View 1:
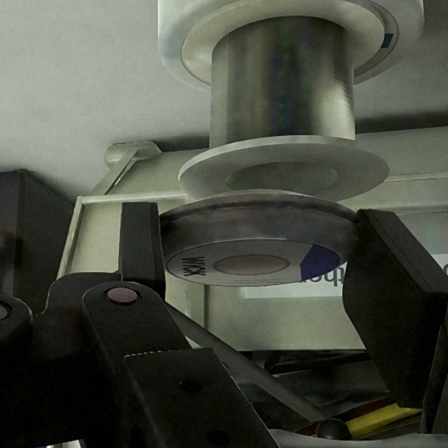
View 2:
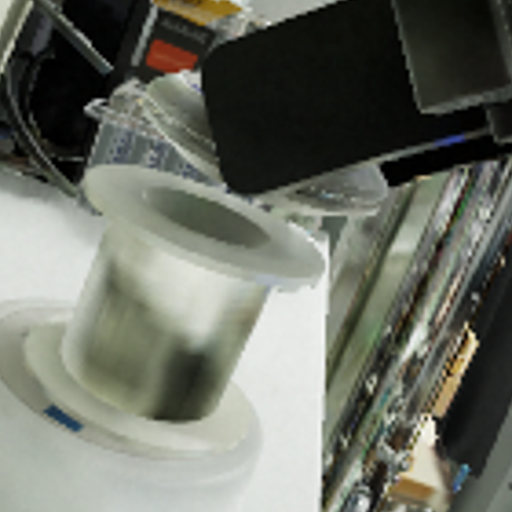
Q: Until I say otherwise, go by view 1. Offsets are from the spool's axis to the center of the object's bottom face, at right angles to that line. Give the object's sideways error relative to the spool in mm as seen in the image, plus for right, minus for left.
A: -6 mm
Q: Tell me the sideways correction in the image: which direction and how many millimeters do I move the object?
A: Right, 6 mm
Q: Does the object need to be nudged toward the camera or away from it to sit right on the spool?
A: Away from it
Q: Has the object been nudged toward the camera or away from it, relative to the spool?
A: Toward it
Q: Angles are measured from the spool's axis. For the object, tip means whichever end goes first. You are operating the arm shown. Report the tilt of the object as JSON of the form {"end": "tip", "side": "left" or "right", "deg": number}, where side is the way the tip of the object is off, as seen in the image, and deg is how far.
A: {"end": "tip", "side": "left", "deg": 2}
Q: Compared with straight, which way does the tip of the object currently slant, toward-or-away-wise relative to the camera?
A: Away from the camera
